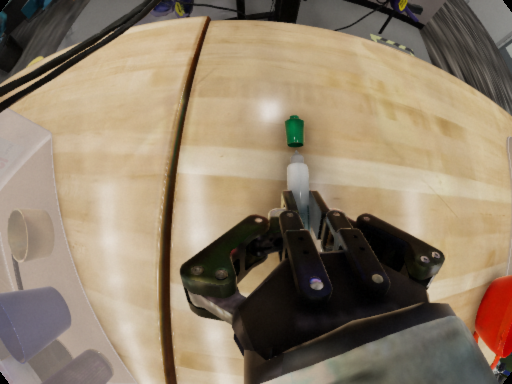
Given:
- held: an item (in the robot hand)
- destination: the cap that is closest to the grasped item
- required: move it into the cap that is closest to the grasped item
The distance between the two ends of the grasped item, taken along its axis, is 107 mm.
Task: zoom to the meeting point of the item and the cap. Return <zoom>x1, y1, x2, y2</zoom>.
<zoom>260, 110, 360, 210</zoom>
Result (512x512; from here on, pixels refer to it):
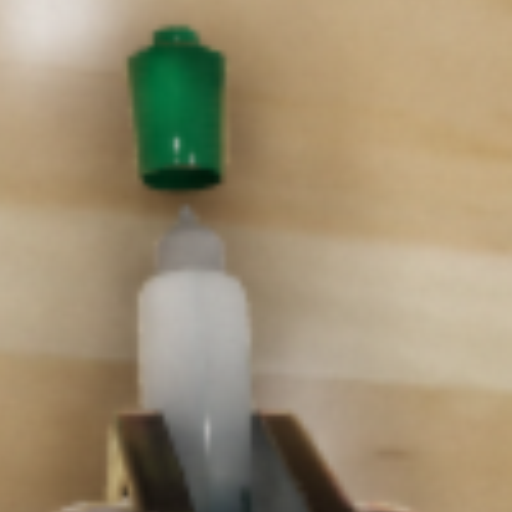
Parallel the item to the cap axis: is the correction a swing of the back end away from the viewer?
Yes
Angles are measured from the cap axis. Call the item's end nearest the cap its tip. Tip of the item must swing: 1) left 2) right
2
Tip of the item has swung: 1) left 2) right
1
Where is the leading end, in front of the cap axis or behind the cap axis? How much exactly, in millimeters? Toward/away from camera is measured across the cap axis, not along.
Can't tell exactly from this view: somewhere between 10 mm in front and 2 mm behind. A closer look or another angle would help.
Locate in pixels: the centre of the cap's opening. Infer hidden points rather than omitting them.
(181, 179)
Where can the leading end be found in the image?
(185, 206)
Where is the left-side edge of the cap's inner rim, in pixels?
(141, 180)
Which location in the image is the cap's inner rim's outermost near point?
(180, 166)
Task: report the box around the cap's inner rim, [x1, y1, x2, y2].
[141, 166, 221, 191]
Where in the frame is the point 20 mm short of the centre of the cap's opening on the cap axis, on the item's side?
(184, 292)
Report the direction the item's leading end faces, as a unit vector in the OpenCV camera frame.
[0.01, -0.96, 0.29]
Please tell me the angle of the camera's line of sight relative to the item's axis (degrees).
62.2
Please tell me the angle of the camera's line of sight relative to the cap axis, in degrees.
71.9
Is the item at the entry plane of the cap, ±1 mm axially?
No
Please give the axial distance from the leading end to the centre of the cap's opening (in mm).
6
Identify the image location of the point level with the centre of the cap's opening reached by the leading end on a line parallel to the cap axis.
(184, 174)
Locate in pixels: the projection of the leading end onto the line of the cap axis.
(182, 210)
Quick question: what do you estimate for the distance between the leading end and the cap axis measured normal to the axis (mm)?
2
